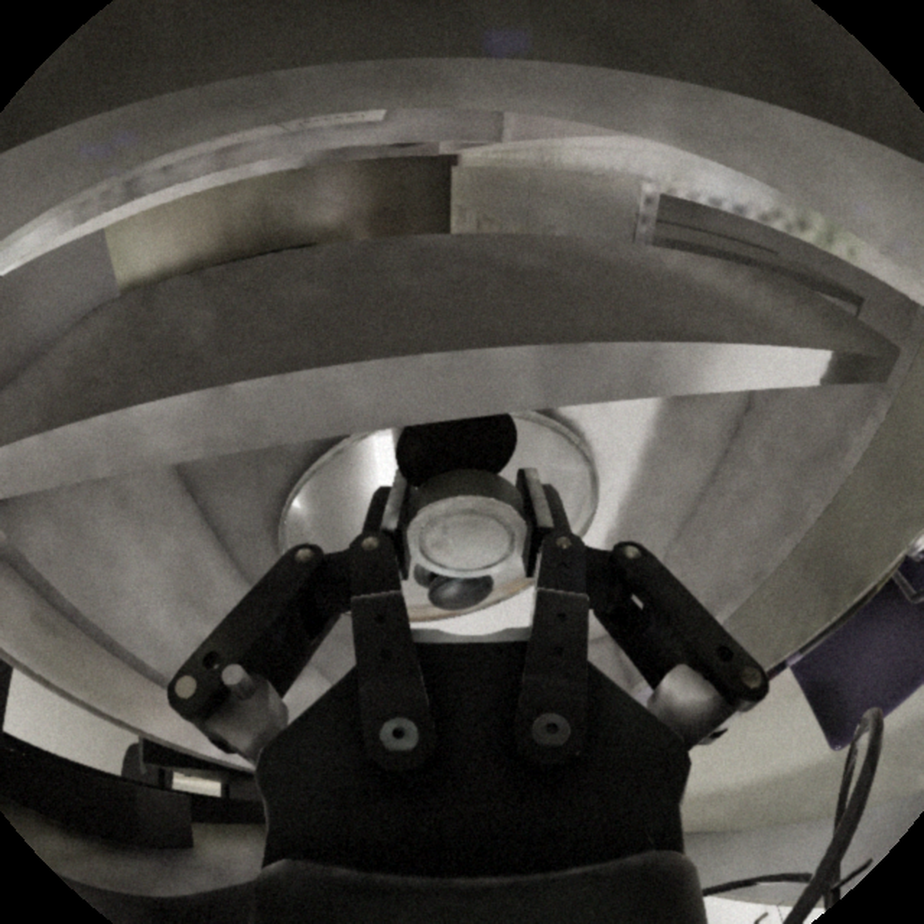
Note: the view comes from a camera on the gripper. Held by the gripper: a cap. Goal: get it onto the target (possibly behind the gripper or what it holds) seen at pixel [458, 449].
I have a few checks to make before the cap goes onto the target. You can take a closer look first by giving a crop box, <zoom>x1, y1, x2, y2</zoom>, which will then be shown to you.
<zoom>300, 360, 580, 640</zoom>
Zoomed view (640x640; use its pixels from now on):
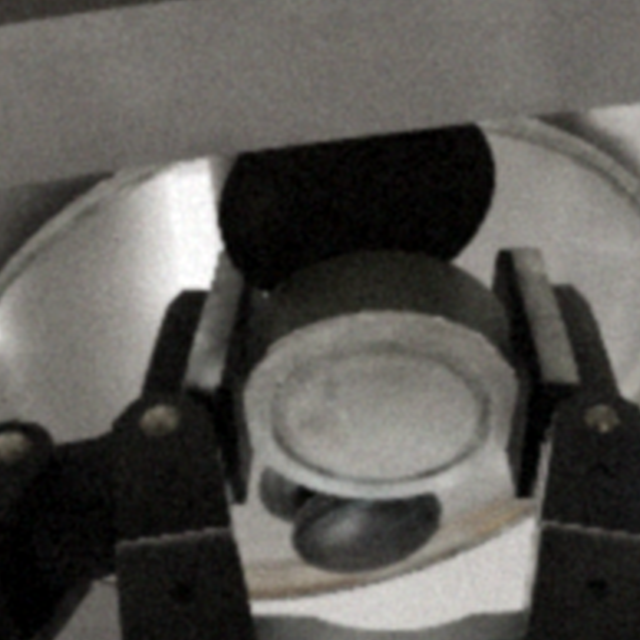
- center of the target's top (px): (360, 206)
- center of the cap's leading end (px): (379, 353)
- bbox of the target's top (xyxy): [216, 84, 496, 307]
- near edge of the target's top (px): (323, 93)
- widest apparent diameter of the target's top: 285 px
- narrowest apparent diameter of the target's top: 213 px
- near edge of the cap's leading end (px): (346, 254)
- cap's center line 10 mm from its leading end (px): (381, 403)
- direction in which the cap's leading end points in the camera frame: [-0.02, -0.63, 0.78]
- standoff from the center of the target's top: 8 mm
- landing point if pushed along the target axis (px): (366, 313)
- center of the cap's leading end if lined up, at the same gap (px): (375, 246)
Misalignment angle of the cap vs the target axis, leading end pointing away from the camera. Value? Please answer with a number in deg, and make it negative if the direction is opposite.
6.1
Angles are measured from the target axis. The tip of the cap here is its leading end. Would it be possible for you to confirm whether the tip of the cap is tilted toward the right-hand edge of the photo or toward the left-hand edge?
It is tilted toward the right-hand edge.
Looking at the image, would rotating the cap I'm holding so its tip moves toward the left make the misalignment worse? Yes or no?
No
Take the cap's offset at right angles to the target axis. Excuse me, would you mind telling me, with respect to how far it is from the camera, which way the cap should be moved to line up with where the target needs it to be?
Nearer the camera
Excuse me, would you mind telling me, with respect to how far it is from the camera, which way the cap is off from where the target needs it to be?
Too far from the camera
